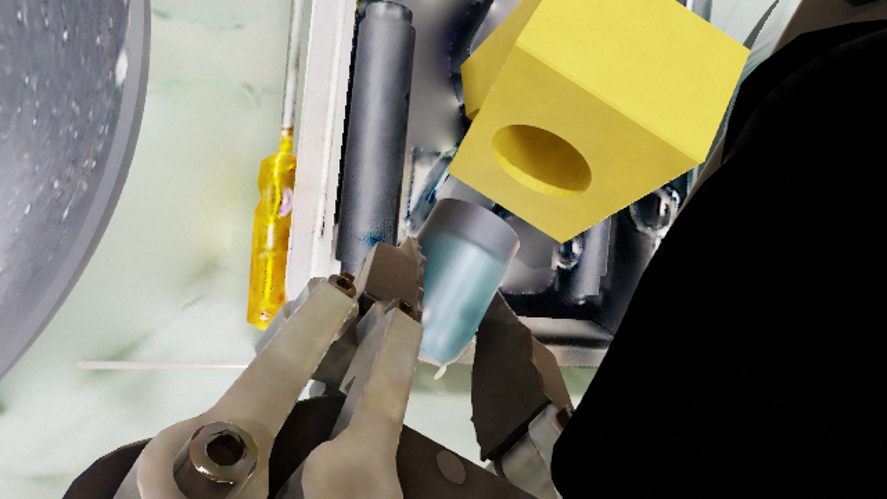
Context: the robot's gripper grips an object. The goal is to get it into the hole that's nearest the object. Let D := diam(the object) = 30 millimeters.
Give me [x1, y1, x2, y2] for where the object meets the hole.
[350, 90, 670, 410]
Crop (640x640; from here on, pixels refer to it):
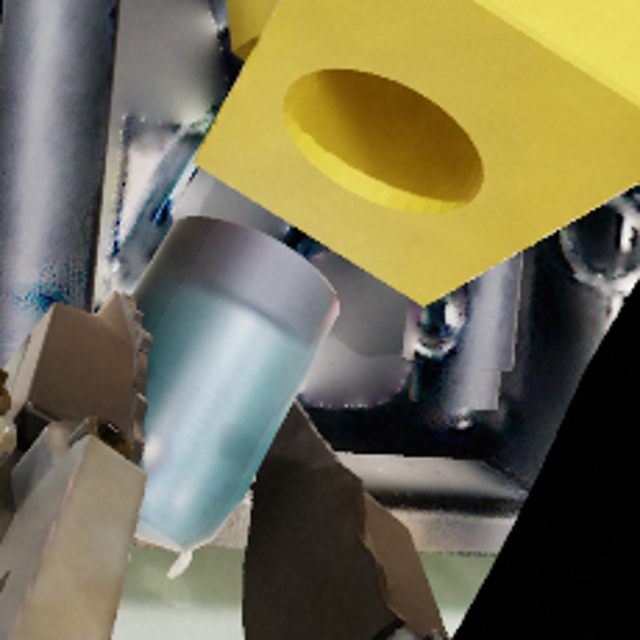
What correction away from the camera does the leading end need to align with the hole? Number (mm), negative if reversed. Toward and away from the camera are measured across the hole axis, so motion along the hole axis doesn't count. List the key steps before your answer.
Leading end at (255, 269), hole at (379, 146)
Gap along the axis ≈ 27.4 mm
Pushed straight in, it lands at (330, 138)
Its miss has a component of 17.0 px further from the camera
Scale that way ≈ 3.25 px/mm
Offset = 17.0 / 3.25 = 5.2 mm
=> -5.2
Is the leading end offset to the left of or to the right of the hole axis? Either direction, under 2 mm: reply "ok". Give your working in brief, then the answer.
Leading end at (255, 269), hole at (379, 146)
Gap along the axis ≈ 27.4 mm
Pushed straight in, it lands at (330, 138)
Its miss has a component of 45.9 px to the left
Scale that way ≈ 6.04 px/mm
Offset = 45.9 / 6.04 = 7.6 mm
=> Left
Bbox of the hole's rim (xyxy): [282, 69, 483, 213]
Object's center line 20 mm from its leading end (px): (196, 374)
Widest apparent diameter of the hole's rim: 216 px
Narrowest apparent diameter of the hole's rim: 119 px
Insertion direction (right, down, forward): [0.48, -0.82, 0.31]
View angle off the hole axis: 58°
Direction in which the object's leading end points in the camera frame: [0.47, -0.83, 0.29]
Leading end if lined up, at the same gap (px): (304, 281)
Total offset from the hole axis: 9.2 mm
